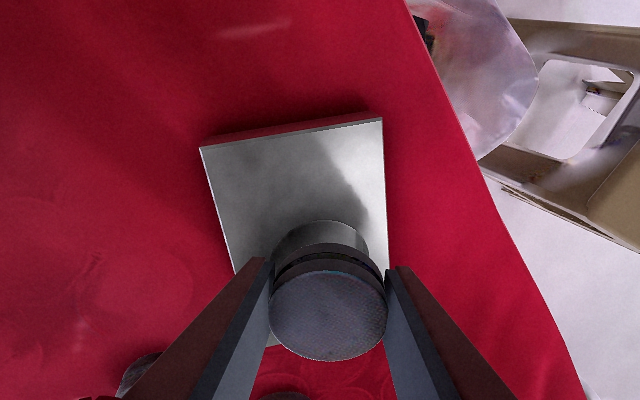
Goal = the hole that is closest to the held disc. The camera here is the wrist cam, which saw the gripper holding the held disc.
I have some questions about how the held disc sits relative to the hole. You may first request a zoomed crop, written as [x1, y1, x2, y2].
[200, 140, 400, 340]
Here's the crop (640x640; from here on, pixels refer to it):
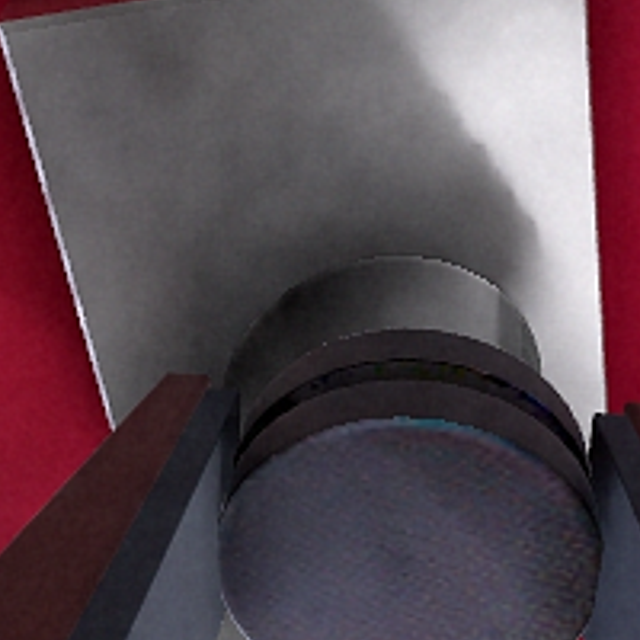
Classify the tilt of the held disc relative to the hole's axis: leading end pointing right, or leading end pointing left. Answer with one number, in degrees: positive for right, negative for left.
12.2
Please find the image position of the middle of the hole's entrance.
(384, 401)
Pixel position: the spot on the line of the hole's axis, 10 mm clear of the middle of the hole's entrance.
(401, 460)
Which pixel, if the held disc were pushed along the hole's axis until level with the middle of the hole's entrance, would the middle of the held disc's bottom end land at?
(388, 394)
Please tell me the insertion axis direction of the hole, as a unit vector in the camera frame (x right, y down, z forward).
[-0.16, -0.40, 0.90]
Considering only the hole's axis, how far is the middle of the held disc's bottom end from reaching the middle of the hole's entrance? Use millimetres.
13.0 mm
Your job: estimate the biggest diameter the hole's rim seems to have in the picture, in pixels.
327 px
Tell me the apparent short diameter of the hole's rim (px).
268 px
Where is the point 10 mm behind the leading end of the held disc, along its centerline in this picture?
(408, 550)
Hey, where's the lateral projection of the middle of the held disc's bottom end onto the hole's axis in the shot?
(406, 479)
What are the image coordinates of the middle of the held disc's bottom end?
(411, 472)
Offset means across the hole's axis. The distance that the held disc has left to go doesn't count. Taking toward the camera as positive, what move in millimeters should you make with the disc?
-0.7 mm
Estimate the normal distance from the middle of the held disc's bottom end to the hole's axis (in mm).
0.9 mm
